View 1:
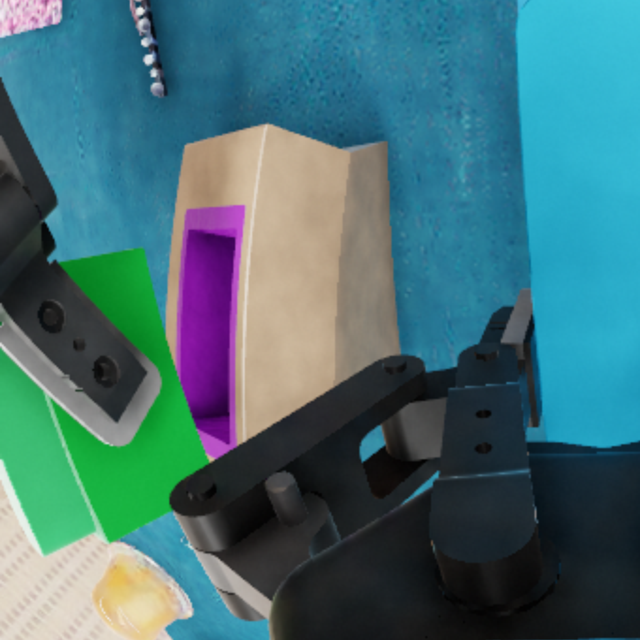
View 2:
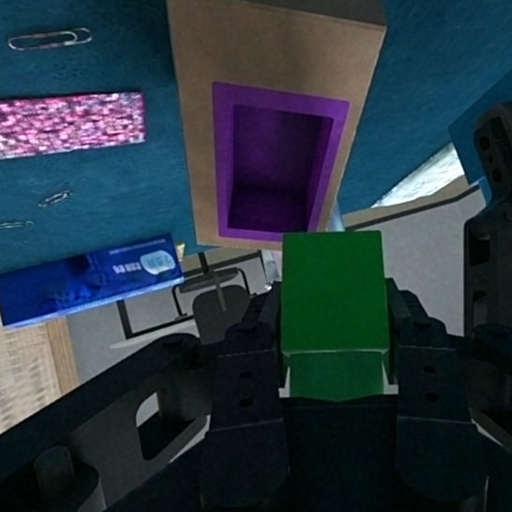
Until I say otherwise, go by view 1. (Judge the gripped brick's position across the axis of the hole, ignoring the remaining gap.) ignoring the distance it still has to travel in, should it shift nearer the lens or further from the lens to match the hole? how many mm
further from the lens, 23 mm
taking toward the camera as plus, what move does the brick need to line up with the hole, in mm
-23 mm
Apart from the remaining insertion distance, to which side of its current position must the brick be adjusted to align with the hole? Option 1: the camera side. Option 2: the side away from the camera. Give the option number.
2
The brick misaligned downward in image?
Yes
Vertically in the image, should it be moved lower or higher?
Higher
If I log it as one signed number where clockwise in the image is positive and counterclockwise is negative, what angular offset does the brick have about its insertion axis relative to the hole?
-12°
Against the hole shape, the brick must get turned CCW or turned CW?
CW
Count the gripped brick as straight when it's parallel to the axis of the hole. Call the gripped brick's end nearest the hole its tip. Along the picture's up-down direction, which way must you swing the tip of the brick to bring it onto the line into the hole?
Downward
